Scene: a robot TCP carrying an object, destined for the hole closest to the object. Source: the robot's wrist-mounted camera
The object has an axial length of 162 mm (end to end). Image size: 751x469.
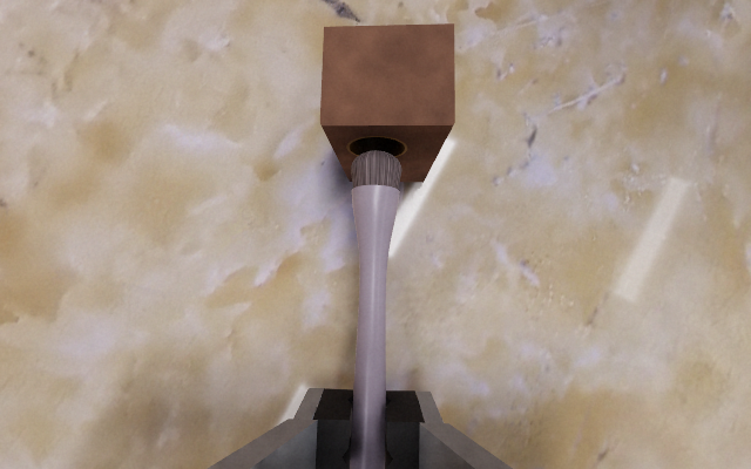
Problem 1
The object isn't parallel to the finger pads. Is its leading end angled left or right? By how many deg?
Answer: 0 degrees

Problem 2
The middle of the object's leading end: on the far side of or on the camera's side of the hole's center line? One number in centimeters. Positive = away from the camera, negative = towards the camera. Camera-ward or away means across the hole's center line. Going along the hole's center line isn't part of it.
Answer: -0.18

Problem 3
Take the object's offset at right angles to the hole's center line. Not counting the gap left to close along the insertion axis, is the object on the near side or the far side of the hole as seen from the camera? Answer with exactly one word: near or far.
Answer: near

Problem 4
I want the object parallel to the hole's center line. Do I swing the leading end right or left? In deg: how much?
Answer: 0 degrees

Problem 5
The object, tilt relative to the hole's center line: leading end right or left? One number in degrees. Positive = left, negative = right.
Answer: 0

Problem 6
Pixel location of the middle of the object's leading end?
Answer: (376, 153)

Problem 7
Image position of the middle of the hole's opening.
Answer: (377, 148)

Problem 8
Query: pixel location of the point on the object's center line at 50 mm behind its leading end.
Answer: (372, 305)

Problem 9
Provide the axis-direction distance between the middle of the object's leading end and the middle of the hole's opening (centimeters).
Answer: 0.23 cm

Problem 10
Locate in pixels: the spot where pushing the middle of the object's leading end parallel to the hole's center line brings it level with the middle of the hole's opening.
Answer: (376, 146)
